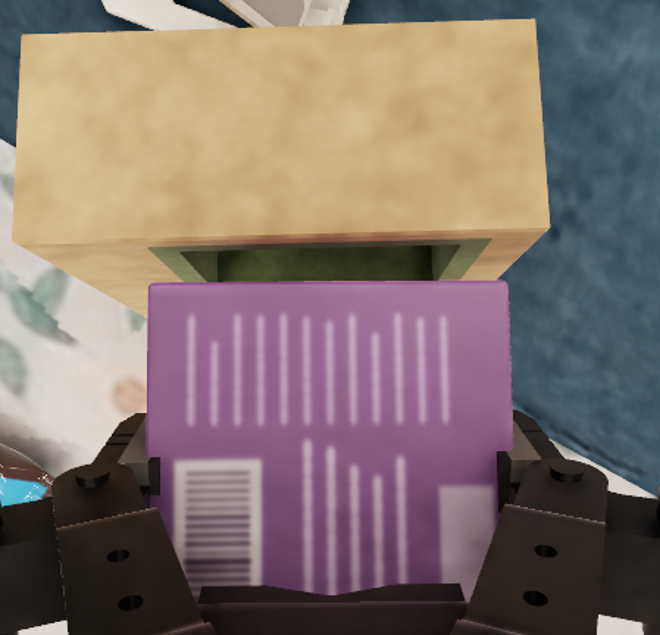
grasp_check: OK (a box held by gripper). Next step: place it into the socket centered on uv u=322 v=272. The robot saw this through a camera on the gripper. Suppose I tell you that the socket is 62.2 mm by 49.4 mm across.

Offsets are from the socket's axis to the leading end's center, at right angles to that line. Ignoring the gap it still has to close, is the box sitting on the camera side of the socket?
Yes
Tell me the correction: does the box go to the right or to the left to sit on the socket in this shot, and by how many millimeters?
To the left, 0.7 millimeters
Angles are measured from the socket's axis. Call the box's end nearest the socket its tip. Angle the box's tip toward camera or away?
away
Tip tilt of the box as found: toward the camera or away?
As found, the tip is tilted 3.7° toward the camera.
